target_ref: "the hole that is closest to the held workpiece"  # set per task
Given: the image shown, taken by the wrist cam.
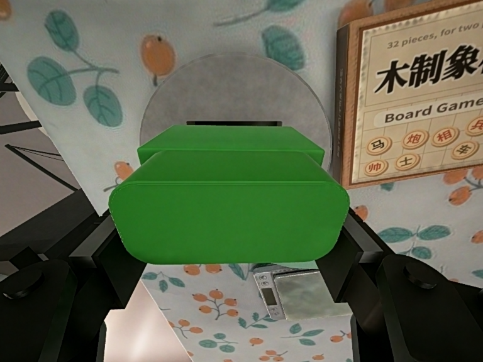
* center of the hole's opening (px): (234, 166)
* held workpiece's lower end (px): (233, 179)
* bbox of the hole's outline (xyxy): [186, 120, 282, 202]
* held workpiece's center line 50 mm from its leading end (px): (232, 245)
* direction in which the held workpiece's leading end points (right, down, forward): [-0.04, -0.47, 0.88]
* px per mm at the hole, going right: 1.3
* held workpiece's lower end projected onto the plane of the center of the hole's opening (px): (236, 161)
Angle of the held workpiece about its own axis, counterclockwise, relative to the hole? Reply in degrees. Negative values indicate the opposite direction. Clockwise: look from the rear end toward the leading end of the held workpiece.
-1
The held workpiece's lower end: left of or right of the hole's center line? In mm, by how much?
right, 0.3 mm
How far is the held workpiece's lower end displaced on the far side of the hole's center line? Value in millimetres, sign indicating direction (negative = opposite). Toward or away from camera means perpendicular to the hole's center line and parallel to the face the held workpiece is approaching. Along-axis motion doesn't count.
-3.8
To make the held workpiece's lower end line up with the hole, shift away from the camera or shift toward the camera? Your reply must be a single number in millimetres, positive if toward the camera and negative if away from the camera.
-3.8
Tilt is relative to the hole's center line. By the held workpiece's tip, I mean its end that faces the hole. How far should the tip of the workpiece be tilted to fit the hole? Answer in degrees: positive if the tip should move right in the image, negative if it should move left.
+4°
